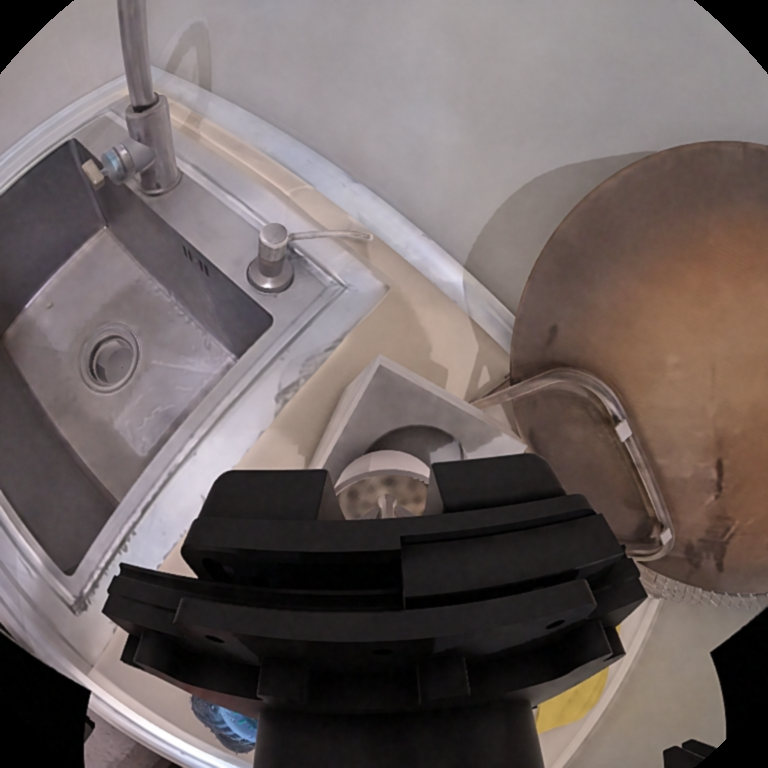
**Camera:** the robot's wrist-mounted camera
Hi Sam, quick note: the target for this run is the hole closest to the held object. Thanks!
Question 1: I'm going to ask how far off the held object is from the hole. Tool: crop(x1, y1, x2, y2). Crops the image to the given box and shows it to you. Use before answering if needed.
crop(180, 320, 510, 650)
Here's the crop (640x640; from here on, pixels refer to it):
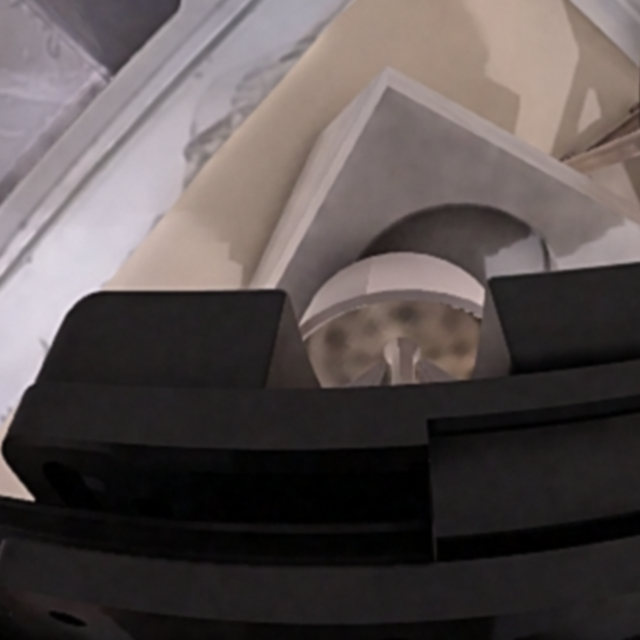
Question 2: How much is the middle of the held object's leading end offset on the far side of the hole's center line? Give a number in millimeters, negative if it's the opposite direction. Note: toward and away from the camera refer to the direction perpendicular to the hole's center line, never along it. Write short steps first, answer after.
Leading end at (401, 344), hole at (455, 307)
Gap along the axis ≈ 2.2 mm
Pushed straight in, it lands at (401, 339)
Its miss has a component of 26.0 px further from the camera
Scale that way ≈ 3.04 px/mm
Offset = 26.0 / 3.04 = 8.6 mm
Answer: 8.6
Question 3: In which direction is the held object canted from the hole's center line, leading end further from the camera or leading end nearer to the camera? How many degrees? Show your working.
If it were straight, the held object would be seen about 32° from end-on
It's seen about 30° from end-on
Its tail end leans 32 - 30 = 2° nearer to the camera, so its leading end points further from the camera
Answer: further, 2°
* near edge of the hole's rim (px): (444, 203)
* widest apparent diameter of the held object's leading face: 200 px
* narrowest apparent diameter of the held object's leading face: 170 px
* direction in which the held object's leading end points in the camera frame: [-0.02, -0.19, 0.98]
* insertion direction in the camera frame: [-0.01, -0.23, 0.97]
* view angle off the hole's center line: 30°
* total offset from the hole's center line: 18.2 mm
